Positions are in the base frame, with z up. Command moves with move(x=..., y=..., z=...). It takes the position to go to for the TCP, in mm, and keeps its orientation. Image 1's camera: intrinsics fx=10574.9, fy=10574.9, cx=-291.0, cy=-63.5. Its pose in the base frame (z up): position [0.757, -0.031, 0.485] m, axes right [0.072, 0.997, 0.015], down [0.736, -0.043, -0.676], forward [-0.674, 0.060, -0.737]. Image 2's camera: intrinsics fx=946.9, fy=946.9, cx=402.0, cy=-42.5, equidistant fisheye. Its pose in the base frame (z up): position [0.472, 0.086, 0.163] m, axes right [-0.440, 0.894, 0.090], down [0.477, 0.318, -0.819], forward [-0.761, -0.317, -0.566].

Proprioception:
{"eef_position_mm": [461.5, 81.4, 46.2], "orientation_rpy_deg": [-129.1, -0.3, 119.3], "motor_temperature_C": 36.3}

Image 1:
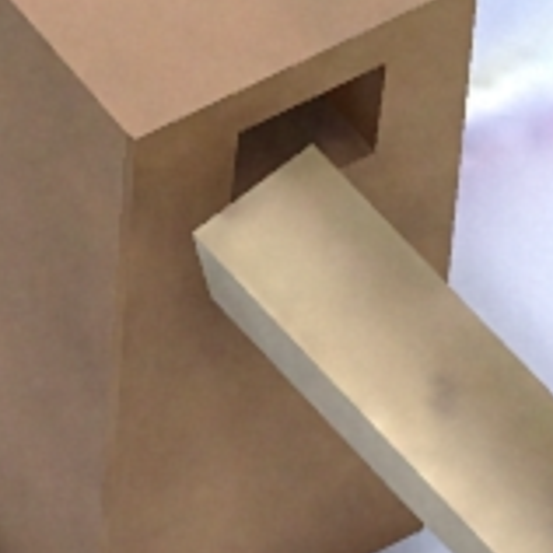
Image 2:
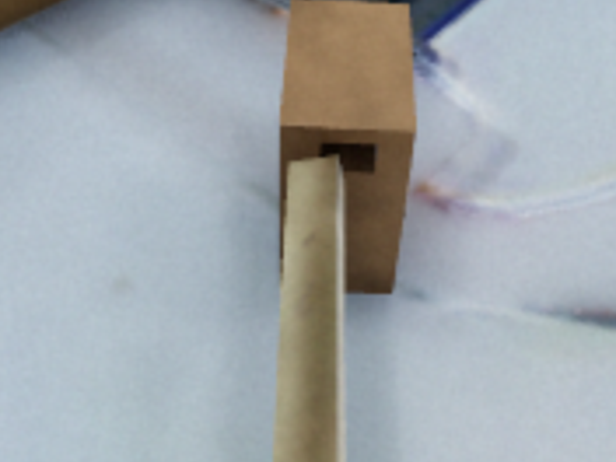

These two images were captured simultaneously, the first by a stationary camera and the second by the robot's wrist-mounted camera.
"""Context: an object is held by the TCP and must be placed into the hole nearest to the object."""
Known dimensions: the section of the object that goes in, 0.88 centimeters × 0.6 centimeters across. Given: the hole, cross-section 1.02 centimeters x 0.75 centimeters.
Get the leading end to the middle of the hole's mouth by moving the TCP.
move(x=456.1, y=84.6, z=46.3)
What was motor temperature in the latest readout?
36.3 C
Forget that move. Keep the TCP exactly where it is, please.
move(x=461.5, y=81.4, z=46.2)
